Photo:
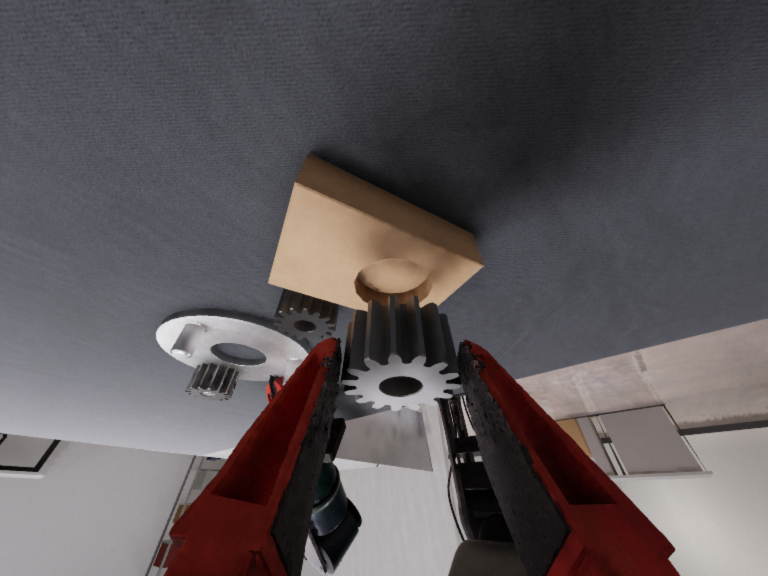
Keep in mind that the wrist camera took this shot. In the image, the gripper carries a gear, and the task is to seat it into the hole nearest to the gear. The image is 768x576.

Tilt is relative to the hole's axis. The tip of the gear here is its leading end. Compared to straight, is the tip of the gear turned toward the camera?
No
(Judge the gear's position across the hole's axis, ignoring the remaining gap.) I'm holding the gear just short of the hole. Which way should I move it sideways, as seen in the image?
Left.
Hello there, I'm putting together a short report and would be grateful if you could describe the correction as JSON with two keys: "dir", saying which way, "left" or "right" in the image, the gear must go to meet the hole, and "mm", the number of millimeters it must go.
{"dir": "left", "mm": 2}
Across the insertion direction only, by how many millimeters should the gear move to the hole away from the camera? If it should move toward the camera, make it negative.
+15 mm
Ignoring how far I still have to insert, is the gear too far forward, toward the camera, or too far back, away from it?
It's too far forward.
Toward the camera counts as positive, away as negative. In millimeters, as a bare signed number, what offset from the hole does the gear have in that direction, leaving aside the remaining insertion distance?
15
